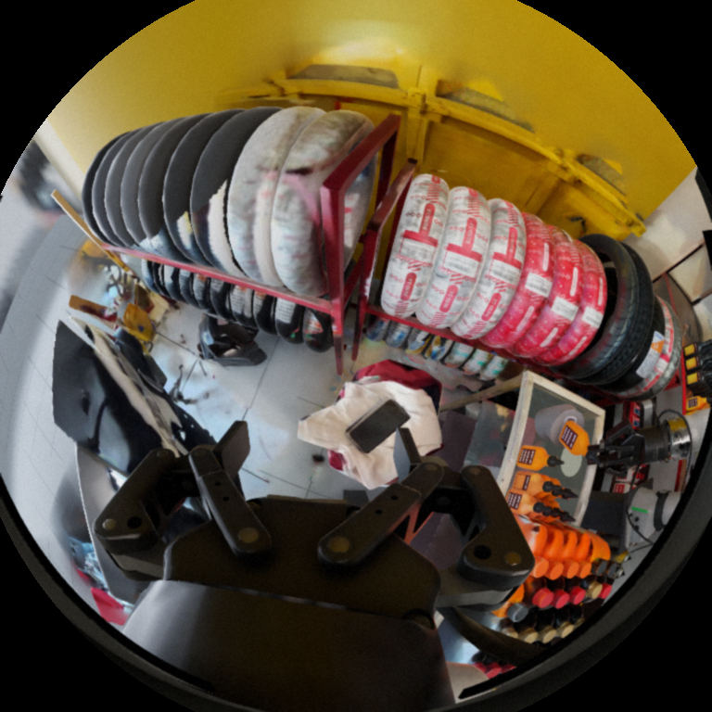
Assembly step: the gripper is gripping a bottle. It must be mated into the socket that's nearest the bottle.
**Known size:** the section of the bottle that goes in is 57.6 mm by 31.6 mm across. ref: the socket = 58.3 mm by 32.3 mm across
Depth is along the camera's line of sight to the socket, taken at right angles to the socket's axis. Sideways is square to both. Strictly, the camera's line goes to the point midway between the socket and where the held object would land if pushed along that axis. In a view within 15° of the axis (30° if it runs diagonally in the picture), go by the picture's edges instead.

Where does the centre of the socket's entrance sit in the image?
(567, 429)

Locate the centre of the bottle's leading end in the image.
(566, 430)

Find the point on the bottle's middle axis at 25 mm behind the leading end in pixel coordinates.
(571, 435)

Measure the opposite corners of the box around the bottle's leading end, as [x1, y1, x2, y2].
[559, 420, 573, 440]

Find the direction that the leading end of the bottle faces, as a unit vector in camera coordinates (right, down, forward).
[0.20, -0.19, 0.96]

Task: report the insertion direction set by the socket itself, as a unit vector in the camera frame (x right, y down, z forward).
[0.28, -0.20, 0.94]

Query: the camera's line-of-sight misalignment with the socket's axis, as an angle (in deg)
39

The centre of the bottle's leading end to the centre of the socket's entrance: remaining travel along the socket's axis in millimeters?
Can't tell exactly from this far: roughly 0 to 55 mm. A closer look would help.

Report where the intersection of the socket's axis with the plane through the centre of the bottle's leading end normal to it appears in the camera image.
(568, 430)

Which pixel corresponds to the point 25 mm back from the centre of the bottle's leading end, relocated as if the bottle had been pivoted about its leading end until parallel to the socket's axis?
(570, 435)

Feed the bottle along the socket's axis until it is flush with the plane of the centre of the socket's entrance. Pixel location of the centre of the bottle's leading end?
(565, 430)

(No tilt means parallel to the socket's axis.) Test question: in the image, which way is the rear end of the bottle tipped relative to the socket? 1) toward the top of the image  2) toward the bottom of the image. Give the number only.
1

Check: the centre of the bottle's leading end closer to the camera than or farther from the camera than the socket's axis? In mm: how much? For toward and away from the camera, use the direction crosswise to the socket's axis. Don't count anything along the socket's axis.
Can't tell exactly from this view: probably between 7.0 mm closer and 7.0 mm farther. A closer look or another angle would help.

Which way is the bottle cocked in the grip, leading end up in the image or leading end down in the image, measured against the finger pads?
up

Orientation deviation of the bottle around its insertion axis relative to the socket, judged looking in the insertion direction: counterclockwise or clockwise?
clockwise

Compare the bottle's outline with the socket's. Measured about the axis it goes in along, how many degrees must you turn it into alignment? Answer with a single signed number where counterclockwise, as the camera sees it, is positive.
+7 degrees

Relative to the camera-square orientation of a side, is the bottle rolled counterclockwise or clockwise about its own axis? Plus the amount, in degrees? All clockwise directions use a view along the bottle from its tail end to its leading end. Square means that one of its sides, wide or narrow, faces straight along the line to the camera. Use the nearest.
24 degrees counterclockwise
